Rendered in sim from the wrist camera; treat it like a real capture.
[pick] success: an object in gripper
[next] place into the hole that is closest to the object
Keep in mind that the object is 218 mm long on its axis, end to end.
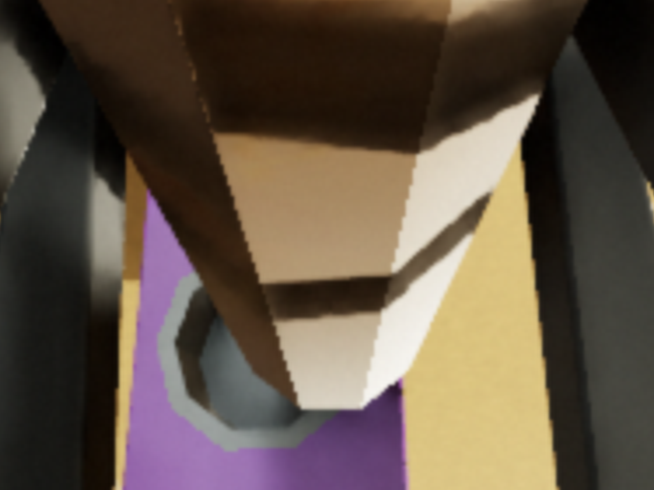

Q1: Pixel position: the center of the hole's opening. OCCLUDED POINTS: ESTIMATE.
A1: (260, 339)
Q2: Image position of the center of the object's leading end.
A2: (329, 318)
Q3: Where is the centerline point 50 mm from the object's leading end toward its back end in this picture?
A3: (327, 236)
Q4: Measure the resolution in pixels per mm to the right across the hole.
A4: 4.6
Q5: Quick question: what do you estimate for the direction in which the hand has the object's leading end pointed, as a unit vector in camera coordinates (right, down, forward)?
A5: [0.00, 0.42, 0.91]
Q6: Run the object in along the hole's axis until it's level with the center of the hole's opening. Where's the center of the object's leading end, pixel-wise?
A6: (335, 332)
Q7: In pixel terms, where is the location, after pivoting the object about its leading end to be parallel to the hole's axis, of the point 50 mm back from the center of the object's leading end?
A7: (298, 242)
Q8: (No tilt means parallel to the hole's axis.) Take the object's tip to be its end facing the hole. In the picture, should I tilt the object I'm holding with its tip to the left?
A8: No
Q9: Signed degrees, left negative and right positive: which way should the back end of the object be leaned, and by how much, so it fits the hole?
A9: -5°
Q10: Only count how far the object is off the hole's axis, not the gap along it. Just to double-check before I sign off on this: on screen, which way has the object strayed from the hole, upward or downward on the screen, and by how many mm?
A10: Upward, 1 mm
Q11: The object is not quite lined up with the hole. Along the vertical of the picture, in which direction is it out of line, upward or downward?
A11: Upward
